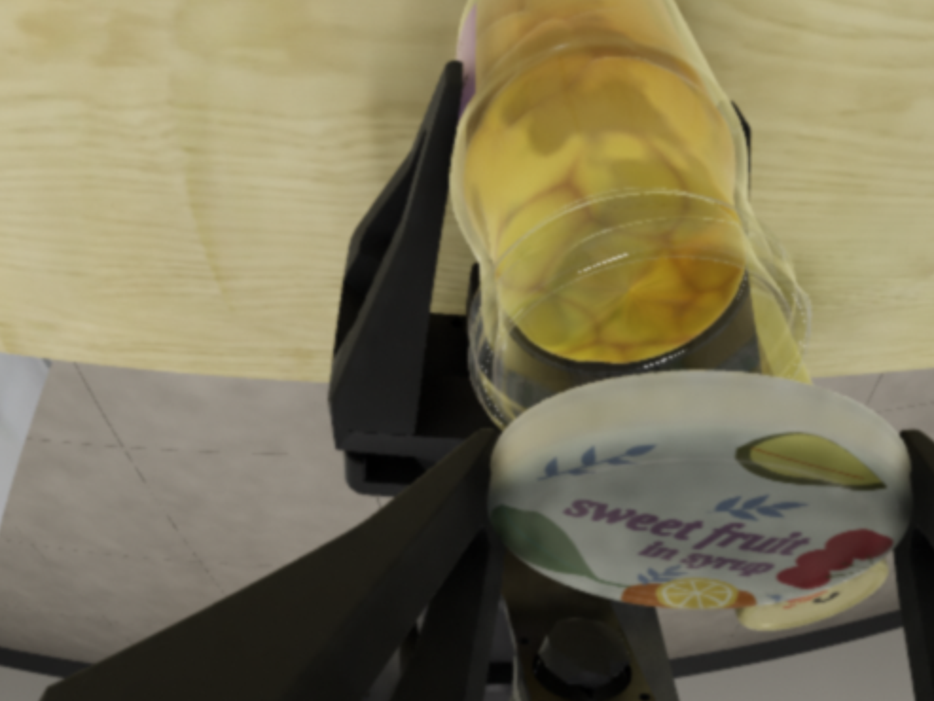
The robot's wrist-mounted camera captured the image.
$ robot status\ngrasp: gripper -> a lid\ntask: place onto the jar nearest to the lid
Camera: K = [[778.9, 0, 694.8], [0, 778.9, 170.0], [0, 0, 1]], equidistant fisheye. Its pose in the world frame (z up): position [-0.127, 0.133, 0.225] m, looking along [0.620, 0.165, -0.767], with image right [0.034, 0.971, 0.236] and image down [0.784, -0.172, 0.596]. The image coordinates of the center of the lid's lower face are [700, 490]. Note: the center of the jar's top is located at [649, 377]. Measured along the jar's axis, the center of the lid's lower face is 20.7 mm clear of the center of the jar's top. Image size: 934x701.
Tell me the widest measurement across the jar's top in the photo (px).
343 px
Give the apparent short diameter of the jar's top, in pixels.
205 px
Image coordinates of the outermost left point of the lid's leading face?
[501, 493]
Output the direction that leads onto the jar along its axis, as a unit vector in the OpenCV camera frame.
[-0.24, -0.60, 0.77]
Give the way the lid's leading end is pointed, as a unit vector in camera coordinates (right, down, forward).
[0.01, -0.62, 0.78]
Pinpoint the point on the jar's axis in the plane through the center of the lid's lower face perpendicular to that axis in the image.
[679, 489]
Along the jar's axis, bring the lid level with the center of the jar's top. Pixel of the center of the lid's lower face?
[669, 379]
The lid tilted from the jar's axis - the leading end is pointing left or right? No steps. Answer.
Right
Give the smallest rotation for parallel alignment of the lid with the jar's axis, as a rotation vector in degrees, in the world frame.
[-14, 0, 0]
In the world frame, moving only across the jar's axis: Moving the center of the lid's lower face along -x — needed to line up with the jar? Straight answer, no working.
Yes
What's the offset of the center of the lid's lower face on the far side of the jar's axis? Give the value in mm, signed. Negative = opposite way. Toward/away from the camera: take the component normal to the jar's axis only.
2
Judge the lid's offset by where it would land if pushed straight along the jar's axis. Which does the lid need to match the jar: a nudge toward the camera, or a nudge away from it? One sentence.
It needs a nudge toward the camera.
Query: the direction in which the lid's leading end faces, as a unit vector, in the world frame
[0.00, 0.25, -0.97]
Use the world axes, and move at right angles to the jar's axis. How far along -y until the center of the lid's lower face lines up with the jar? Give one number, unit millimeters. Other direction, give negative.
3
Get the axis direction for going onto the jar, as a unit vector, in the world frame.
[0.00, 0.00, -1.00]
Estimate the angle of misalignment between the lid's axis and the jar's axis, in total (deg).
14 degrees
